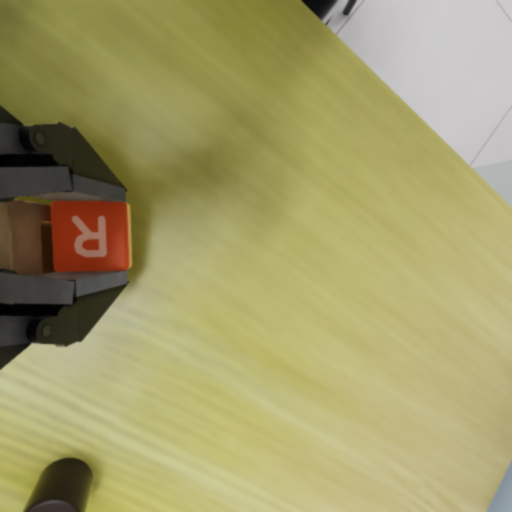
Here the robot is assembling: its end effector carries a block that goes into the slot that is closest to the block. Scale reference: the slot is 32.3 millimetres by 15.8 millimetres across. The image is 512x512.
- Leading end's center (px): (56, 236)
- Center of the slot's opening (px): (52, 258)
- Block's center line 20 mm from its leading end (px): (104, 236)
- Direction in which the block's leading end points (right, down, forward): [-0.98, 0.03, -0.22]
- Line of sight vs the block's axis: 73 degrees
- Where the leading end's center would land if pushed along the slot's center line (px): (53, 236)
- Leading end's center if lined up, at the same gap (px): (55, 258)
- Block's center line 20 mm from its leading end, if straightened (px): (101, 236)
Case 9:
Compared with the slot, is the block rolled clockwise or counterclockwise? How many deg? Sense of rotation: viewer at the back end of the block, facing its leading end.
0 degrees
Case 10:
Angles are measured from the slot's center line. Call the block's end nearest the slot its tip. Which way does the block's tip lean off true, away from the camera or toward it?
Toward
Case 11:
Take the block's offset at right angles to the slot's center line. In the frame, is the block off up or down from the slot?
up
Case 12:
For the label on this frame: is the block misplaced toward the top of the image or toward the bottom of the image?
Top
